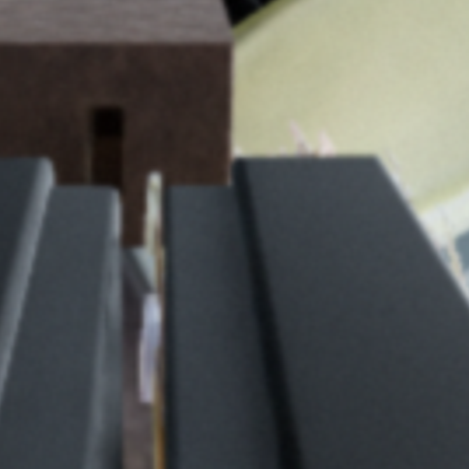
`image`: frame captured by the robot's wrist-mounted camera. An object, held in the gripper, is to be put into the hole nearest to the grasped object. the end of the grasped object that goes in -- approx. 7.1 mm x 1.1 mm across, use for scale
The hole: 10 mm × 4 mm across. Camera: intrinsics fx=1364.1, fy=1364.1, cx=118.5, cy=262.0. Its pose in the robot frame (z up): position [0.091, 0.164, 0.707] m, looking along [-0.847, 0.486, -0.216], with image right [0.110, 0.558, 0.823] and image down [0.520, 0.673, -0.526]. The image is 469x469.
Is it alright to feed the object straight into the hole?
No. Turn the object 4 degrees counterclockwise, as seen from its tail end. Shift the object 5.1 mm left and 5.1 mm toward the camera. Then push it straight in.

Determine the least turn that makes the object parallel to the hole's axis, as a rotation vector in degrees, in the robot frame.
[0, 1, 1]

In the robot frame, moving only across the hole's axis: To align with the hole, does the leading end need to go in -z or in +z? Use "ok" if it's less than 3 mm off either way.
ok

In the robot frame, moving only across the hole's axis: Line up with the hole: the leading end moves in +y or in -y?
-y

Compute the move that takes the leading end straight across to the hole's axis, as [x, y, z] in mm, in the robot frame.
[-1.5, -7.0, -1.2]

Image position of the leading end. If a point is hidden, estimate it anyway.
(152, 204)

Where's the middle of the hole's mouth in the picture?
(105, 151)

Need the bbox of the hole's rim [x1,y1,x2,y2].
[86, 106, 123, 196]

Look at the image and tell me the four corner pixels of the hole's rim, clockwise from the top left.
(86, 106), (123, 106), (123, 196), (87, 196)

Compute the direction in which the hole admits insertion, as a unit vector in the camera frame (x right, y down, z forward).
[0.01, -0.36, 0.93]

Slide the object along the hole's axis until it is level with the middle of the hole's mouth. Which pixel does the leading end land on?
(151, 197)
